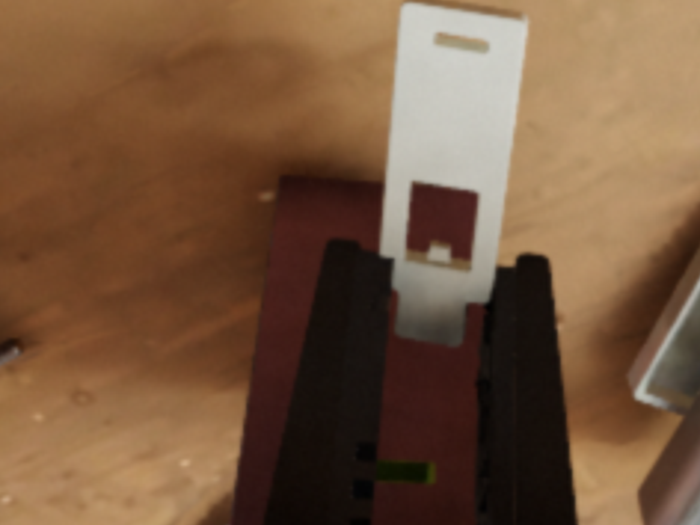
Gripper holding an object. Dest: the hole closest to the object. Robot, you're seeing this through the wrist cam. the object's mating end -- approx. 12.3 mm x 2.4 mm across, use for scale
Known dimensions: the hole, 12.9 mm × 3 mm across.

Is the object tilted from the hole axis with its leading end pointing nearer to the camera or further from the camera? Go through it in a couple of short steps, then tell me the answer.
Leading end at [429, 336]
30 mm back along its center line: [456, 91]
If it were straight, that would be at [460, 114]
The difference has a component of 24.3 px further from the camera
At about 5.79 px/mm, that's 24.3 / 5.79 = 4.2 mm
Its rear end leans asin(4.2 / 30) = 8° that way, so its leading end points nearer to the camera
Final answer: Nearer
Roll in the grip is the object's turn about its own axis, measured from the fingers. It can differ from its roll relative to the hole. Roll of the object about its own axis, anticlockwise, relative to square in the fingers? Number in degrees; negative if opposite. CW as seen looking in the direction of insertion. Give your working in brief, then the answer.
Across its leading end, its midline runs from [394, 330] to [463, 342]
Square in the fingers, that would run from [394, 333] to [464, 338]
So it's rolled about 9° clockwise
Final answer: -9
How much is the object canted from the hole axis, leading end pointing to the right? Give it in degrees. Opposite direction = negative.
+1
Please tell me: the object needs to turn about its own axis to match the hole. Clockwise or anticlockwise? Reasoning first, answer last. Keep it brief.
Across its leading end, its midline runs from [394, 330] to [463, 342]
Matched to the hole, that would run from [394, 334] to [464, 338]
So it's rolled about 11° clockwise
Final answer: Anticlockwise
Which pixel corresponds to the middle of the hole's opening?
[374, 470]
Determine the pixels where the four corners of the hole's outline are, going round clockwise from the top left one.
[320, 457], [429, 463], [429, 482], [319, 477]
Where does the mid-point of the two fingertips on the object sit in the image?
[433, 299]
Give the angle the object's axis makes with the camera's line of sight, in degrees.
54 degrees
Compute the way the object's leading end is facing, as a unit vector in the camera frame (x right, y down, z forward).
[-0.13, 0.87, 0.47]
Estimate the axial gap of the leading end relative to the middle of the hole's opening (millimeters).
22.6 mm
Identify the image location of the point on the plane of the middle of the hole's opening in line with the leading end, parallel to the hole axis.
[410, 471]
